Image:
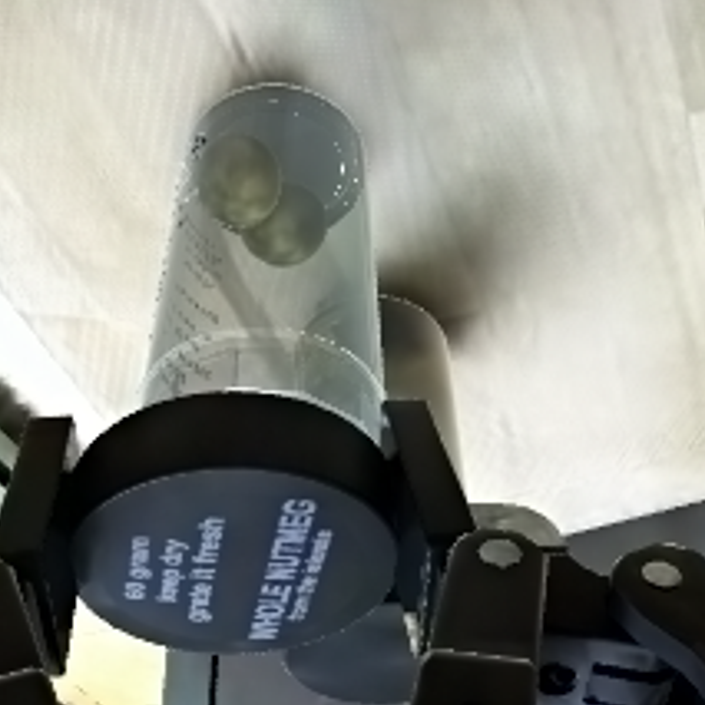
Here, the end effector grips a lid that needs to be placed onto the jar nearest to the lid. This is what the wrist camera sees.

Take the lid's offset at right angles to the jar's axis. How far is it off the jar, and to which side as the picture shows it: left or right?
4 mm to the left
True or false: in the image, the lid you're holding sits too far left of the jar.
True
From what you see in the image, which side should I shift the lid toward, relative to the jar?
The right
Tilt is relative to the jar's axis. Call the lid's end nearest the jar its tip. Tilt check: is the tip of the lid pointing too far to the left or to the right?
left
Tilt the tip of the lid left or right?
Right
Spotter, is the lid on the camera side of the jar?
Yes
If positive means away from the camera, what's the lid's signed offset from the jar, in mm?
-13 mm
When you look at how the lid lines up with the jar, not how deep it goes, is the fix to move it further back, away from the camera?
Yes
